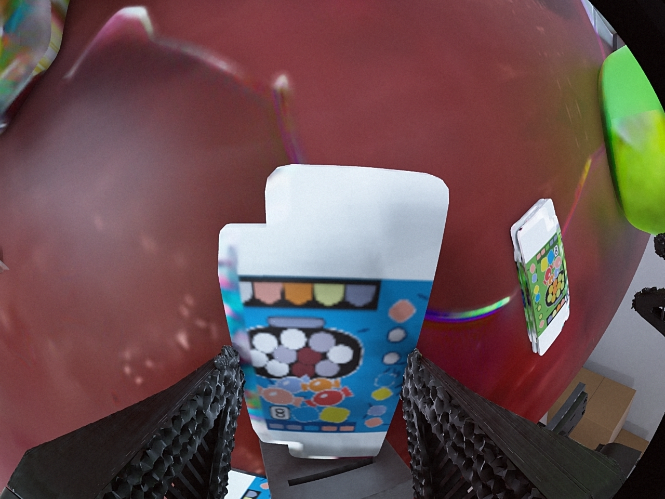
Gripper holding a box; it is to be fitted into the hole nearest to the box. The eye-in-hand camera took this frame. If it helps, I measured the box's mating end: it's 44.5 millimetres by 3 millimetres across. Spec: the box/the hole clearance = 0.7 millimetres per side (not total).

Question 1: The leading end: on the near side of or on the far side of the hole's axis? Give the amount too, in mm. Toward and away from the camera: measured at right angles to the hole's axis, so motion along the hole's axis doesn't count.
6.5 mm to the far side

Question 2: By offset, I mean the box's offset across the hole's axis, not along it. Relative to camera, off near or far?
Far

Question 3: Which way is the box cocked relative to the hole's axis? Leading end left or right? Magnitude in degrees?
5 degrees left

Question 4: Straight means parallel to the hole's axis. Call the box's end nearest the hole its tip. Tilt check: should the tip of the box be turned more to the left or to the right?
right

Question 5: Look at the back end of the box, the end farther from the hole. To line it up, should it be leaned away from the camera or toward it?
Away

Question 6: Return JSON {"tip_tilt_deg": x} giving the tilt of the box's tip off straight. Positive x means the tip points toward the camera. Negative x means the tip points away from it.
{"tip_tilt_deg": -17}

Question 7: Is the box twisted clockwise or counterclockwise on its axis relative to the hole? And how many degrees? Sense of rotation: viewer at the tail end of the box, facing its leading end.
18 degrees clockwise

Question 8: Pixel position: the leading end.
x=333, y=456

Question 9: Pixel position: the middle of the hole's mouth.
x=332, y=472

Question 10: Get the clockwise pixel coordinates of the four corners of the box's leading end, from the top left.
x=294, y=452, x=372, y=453, x=373, y=458, x=294, y=457

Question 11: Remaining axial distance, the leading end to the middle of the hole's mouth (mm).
5.9 mm

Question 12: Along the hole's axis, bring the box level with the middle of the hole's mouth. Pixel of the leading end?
x=334, y=463

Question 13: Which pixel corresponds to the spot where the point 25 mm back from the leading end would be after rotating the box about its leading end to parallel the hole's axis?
x=330, y=422

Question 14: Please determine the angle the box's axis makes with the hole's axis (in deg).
17
